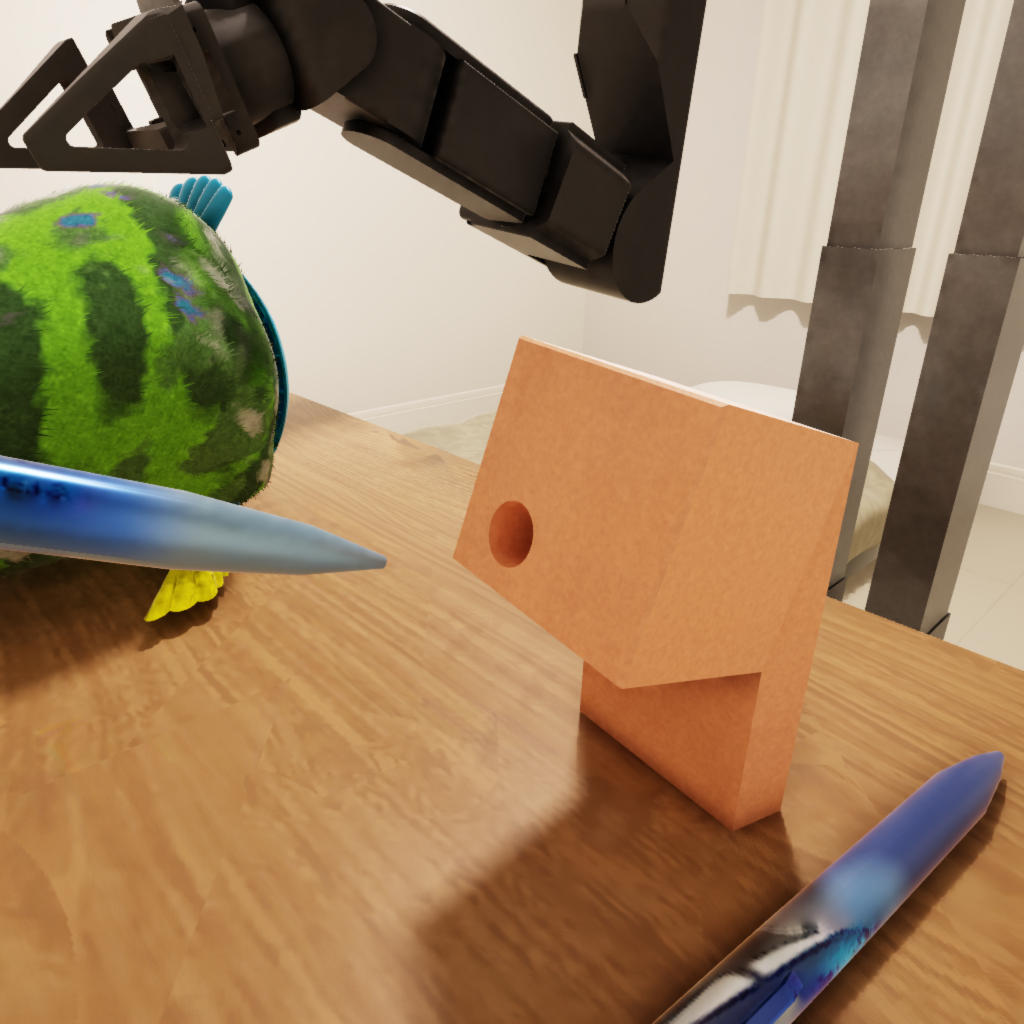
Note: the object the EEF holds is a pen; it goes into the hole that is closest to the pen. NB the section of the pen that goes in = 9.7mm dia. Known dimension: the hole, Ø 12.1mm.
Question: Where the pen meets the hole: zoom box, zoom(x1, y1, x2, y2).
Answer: zoom(70, 230, 650, 810)
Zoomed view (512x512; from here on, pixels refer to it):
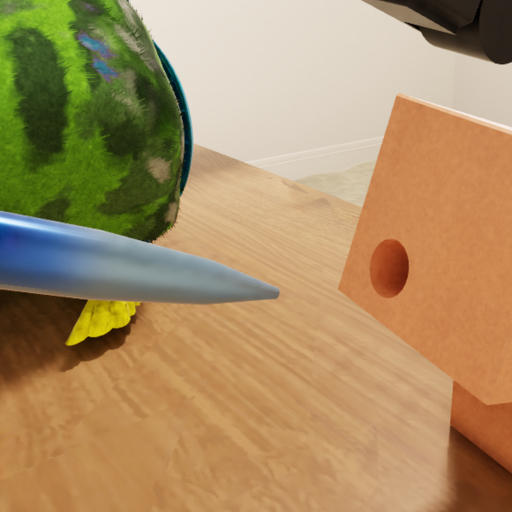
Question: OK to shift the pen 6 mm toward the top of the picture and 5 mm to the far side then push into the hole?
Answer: Not yet. Swing the pen's rear end 6 degrees toward the bottom of the picture, pivoting on its leading end. Then make that move, and push it straight in.
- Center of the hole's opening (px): [388, 268]
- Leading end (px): [276, 293]
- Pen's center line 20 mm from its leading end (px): [163, 275]
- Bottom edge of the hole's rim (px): [387, 298]
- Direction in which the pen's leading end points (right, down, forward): [0.73, 0.17, 0.67]
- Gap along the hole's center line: 29 mm
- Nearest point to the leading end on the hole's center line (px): [263, 259]
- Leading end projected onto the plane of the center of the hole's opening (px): [403, 297]
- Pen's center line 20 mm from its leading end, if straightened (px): [160, 289]
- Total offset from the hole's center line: 7 mm
